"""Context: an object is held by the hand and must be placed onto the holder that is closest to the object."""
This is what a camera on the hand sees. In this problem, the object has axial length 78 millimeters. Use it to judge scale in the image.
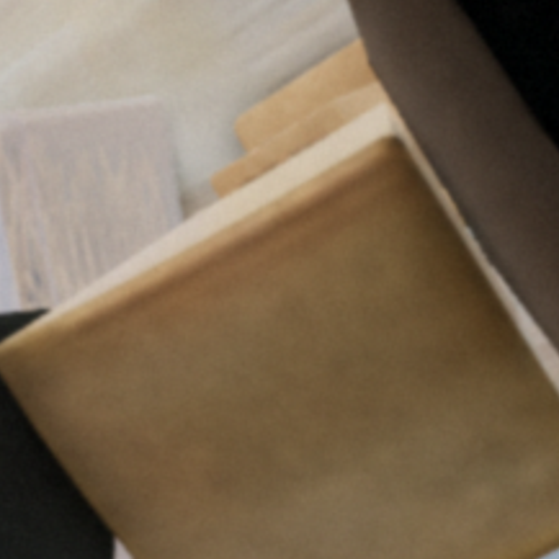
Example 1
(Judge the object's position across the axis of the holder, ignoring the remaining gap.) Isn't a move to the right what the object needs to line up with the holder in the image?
No
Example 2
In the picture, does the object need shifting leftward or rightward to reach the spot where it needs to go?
It needs shifting leftward.
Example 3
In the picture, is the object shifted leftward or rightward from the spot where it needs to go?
It's shifted rightward.
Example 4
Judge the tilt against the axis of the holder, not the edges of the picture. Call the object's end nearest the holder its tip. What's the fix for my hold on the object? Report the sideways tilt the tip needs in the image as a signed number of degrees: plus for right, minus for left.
11°
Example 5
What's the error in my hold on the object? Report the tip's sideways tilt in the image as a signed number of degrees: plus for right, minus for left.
-11°
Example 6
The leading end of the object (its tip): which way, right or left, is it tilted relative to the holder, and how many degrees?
Left, 11°
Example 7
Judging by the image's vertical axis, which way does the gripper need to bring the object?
Up
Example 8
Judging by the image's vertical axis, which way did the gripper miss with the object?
Down
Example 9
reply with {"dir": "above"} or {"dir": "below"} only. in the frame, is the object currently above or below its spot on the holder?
{"dir": "below"}
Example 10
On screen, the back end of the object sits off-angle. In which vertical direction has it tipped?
Up
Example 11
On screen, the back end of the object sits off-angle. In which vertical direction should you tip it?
Down
